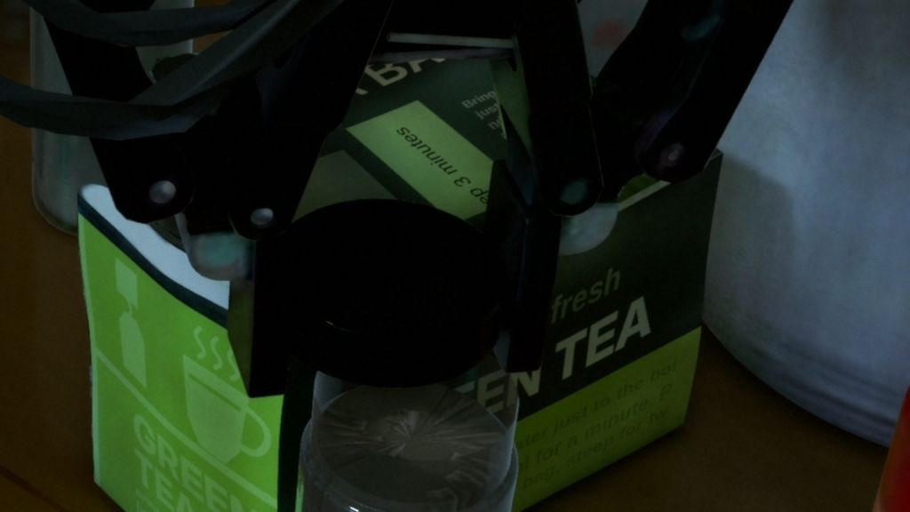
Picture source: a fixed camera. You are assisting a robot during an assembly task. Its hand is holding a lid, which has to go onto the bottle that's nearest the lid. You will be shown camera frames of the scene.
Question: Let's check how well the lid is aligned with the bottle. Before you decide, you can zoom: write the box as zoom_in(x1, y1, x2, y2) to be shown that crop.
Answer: zoom_in(220, 72, 660, 512)
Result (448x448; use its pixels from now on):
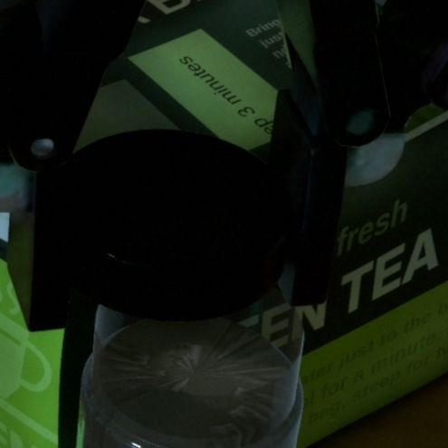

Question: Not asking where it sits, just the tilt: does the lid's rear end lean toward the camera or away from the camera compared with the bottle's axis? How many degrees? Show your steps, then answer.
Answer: Bottom at (166, 247)
10 mm back along its center line: (171, 204)
If it were straight, that would be at (171, 204)
The difference has a component of 0.2 px away from the camera
At about 3.16 px/mm, that's 0.2 / 3.16 = 0.1 mm
Its rear end leans asin(0.1 / 10) = 1° that way, so its bottom points toward the camera
Answer: away, 1°

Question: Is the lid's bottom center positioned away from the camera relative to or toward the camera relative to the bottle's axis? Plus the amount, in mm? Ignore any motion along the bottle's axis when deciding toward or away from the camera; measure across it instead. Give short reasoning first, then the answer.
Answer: Bottom at (166, 247), bottle at (194, 373)
Gap along the axis ≈ 22.1 mm
Pushed straight on, it lands at (157, 336)
Its miss has a component of 33.2 px away from the camera
Scale that way ≈ 3.33 px/mm
Offset = 33.2 / 3.33 = 10.0 mm
Answer: away, 10.0 mm

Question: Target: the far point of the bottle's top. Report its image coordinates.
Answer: (200, 313)

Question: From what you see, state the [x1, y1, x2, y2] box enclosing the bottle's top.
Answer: [97, 312, 289, 439]

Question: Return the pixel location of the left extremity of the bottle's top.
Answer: (98, 363)

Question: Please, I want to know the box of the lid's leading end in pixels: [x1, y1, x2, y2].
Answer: [47, 178, 285, 322]

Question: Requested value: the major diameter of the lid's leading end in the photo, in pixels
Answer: 238 px

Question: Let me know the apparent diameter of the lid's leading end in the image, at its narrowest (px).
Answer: 143 px

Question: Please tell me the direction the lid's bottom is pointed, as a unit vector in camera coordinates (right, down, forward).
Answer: [-0.10, 0.81, 0.58]

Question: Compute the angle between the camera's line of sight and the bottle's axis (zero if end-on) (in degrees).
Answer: 49°
